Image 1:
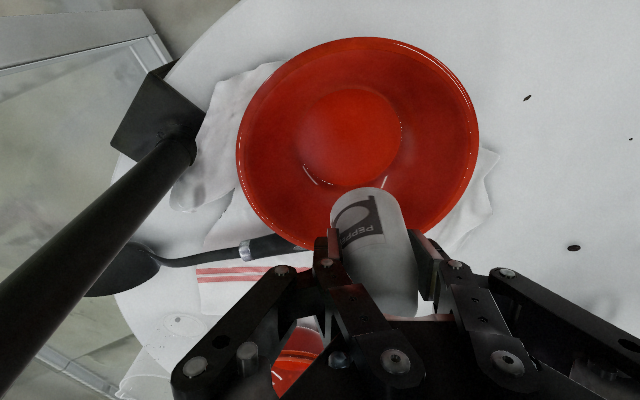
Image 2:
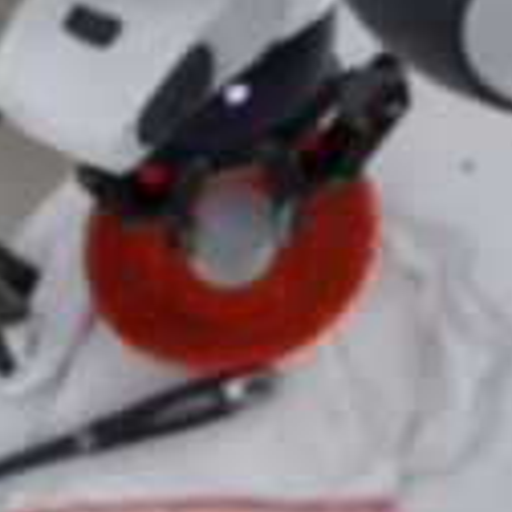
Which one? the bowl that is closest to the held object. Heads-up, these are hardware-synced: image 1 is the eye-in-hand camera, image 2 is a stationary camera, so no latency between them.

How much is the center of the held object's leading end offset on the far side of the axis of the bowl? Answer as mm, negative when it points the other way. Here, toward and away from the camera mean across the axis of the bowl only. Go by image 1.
16
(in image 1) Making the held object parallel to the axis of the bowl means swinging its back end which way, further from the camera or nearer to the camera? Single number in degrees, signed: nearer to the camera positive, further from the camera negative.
-1
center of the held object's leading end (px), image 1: (364, 216)
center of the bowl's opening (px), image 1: (355, 172)
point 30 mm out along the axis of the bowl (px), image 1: (360, 196)
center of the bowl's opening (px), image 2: (219, 238)
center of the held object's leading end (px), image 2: (230, 249)
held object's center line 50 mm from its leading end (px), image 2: (232, 222)
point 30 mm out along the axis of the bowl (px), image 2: (219, 224)
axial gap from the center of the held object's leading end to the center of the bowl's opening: 30 mm
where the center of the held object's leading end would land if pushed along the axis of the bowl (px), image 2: (230, 262)
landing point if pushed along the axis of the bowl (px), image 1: (359, 191)
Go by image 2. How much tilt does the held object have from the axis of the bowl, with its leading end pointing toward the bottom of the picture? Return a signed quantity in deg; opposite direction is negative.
1
